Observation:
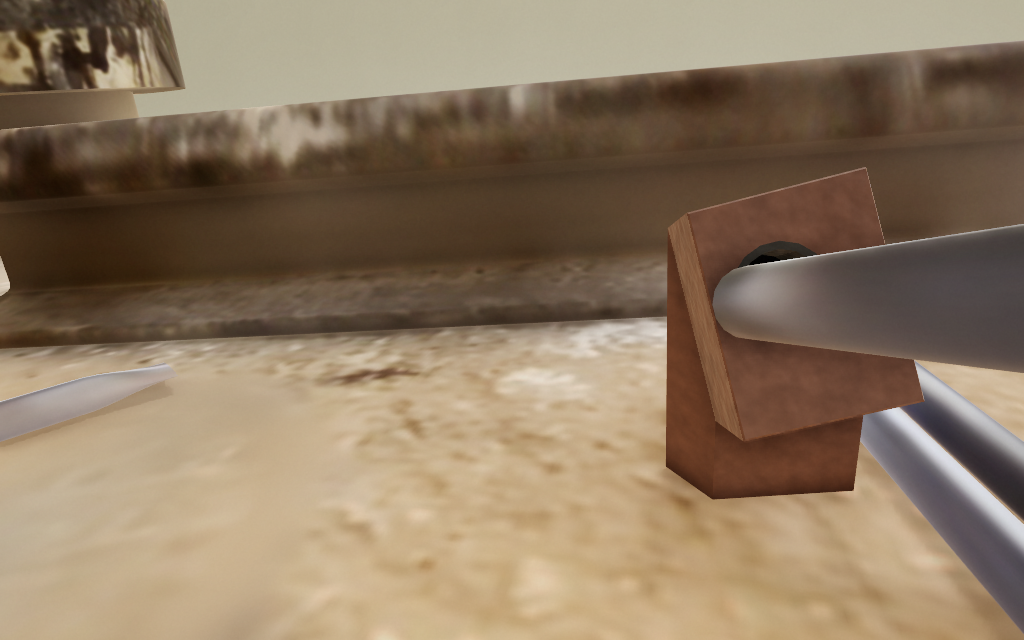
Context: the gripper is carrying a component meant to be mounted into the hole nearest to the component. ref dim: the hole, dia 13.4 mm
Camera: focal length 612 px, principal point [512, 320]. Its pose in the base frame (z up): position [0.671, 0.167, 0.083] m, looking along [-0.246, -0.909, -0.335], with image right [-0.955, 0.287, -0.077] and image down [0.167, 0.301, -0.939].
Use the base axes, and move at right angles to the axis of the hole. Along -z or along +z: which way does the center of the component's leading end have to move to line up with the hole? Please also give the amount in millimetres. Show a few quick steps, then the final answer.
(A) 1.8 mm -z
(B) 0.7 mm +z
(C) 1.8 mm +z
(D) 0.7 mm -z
Move toward the bottom of the picture ≈ -1.7 mm, along [0.10, 0.31, -0.95]
Move to the far side ≈ 8.0 mm, along [-0.94, 0.35, 0.02]
z: -1.7 × -0.95 + 8.0 × 0.02 = 1.8 mm
So: C

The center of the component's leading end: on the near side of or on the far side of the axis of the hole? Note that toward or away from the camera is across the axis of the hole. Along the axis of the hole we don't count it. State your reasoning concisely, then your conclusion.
Leading end at [748, 302], hole at [781, 289]
Gap along the axis ≈ 8.4 mm
Pushed straight in, it lands at [733, 303]
Its miss has a component of 48.7 px to the near side
Scale that way ≈ 6.13 px/mm
Offset = 48.7 / 6.13 = 7.9 mm
So: Near side

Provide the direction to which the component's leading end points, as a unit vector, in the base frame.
[-0.20, -0.93, -0.31]

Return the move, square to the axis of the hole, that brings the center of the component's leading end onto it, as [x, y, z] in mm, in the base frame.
[-7.6, 2.2, 1.7]

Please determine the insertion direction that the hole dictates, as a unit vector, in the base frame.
[-0.33, -0.89, -0.33]

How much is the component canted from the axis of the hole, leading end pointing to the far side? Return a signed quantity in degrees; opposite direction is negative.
-8

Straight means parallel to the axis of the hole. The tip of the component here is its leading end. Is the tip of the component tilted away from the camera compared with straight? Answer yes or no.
no
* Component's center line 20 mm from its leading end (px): [818, 301]
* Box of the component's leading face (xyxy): [712, 265, 784, 339]
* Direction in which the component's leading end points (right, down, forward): [-0.05, -0.02, 1.00]
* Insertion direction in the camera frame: [0.09, -0.02, 1.00]
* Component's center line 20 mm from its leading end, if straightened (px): [796, 300]
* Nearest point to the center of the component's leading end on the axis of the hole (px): [800, 287]
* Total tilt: 8°
